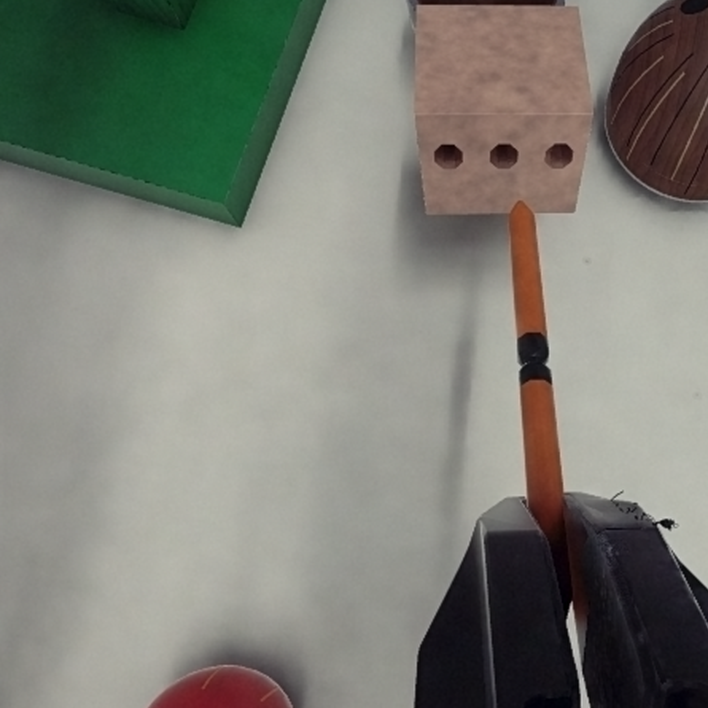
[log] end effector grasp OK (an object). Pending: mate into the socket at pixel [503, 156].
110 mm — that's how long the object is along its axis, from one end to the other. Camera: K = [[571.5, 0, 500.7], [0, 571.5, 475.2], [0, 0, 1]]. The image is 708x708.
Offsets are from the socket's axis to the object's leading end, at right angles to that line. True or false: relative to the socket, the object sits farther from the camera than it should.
False
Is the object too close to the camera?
Yes.
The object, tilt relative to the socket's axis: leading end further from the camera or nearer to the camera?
further
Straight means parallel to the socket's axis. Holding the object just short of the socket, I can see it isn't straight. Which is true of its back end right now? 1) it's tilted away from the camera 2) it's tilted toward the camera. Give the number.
2
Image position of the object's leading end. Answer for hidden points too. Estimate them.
(520, 205)
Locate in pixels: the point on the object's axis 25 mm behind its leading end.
(525, 269)
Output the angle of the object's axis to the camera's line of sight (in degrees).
34
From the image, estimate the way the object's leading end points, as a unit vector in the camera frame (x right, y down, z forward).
[-0.03, -0.85, 0.52]
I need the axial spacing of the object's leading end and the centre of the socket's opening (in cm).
2.39
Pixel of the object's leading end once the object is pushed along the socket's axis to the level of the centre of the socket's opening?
(515, 139)
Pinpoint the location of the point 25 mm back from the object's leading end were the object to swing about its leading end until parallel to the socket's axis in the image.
(525, 283)
